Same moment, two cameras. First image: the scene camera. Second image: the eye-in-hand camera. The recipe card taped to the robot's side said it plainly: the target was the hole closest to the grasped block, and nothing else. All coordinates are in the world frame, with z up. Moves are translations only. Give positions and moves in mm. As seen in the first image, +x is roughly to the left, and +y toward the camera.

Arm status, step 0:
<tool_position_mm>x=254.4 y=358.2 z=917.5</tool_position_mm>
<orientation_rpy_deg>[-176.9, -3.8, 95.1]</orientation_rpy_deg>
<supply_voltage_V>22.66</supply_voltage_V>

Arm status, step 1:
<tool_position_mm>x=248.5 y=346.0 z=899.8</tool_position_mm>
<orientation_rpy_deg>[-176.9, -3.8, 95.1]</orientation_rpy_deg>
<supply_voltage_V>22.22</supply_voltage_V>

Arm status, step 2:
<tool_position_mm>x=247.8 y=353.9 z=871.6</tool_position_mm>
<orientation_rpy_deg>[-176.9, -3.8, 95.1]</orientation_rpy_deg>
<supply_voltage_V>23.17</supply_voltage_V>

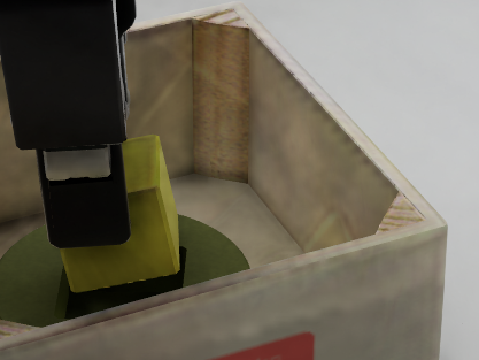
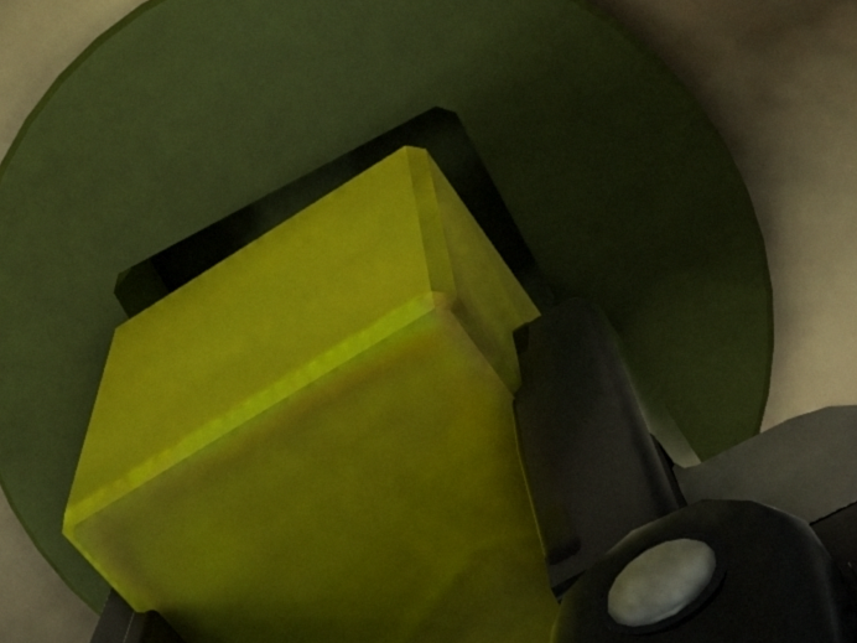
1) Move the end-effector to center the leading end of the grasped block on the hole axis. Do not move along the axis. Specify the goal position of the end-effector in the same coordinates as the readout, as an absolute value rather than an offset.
x=249.3 y=353.4 z=871.6
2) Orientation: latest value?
[-176.9, -3.8, 95.1]
